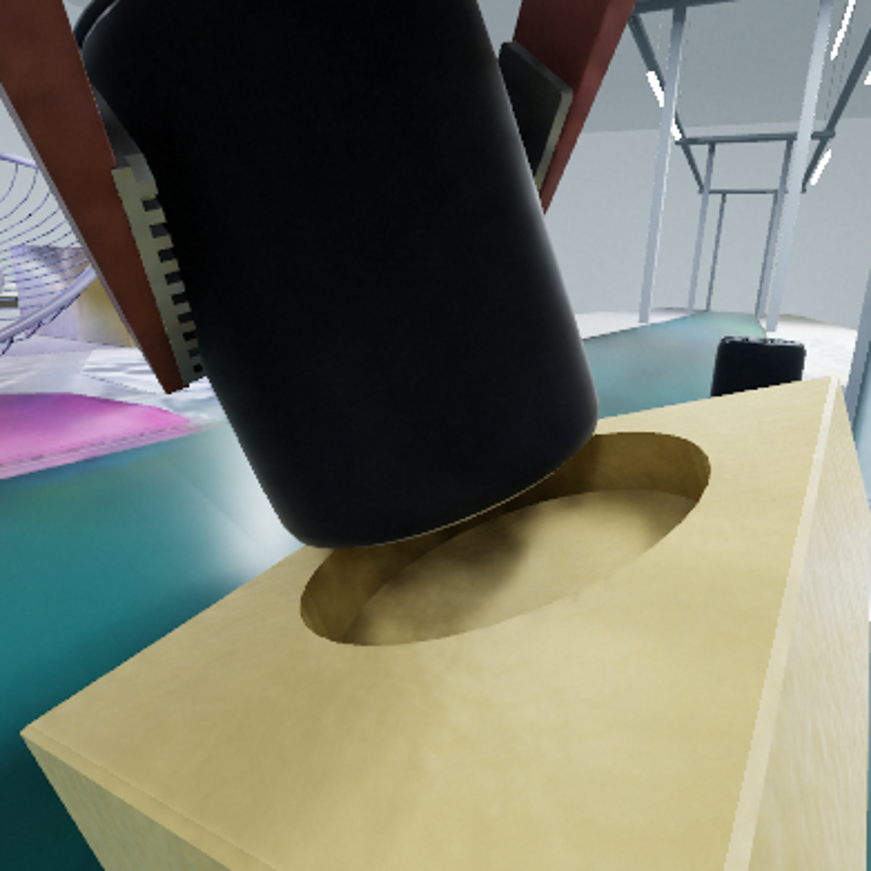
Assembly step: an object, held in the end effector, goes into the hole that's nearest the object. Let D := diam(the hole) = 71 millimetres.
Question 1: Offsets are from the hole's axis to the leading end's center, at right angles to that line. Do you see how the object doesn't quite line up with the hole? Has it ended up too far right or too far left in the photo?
It's ended up too far left.
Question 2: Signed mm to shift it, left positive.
-6.2 mm
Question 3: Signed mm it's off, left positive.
6.2 mm
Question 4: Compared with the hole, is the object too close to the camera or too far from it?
Too far
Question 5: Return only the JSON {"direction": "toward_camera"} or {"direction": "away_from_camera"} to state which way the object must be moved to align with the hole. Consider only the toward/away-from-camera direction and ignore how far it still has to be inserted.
{"direction": "toward_camera"}
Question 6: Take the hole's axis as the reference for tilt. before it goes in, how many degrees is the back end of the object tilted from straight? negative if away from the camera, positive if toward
+3.8°
